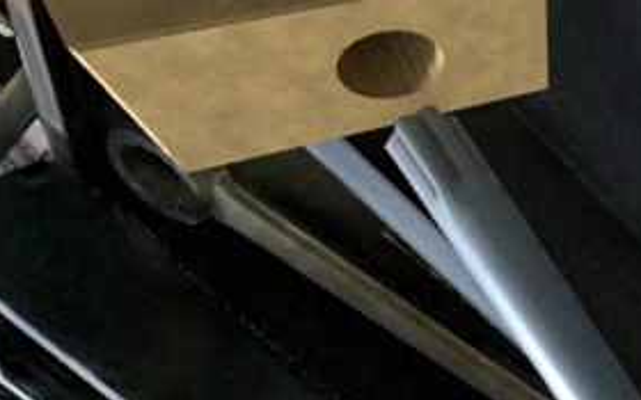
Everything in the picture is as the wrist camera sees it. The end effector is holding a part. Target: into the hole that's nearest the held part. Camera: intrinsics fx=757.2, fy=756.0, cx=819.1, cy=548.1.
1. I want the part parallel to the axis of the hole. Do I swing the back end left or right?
Left
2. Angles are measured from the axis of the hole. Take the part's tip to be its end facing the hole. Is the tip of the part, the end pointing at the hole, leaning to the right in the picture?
No
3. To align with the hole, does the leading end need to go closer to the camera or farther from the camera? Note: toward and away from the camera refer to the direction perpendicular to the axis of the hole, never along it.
Farther
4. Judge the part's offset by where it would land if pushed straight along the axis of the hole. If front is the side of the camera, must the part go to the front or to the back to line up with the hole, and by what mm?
To the back, 2 mm.
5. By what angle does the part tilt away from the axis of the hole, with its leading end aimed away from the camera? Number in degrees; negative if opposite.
-1
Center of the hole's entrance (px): (391, 66)
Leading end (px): (418, 126)
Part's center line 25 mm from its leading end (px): (546, 319)
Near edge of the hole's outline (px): (375, 32)
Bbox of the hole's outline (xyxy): [336, 30, 443, 99]
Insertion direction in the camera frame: [-0.40, -0.91, -0.11]
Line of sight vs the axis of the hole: 58°
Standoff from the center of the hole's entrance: 8 mm
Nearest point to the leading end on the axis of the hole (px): (423, 134)
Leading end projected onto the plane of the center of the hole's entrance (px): (384, 56)
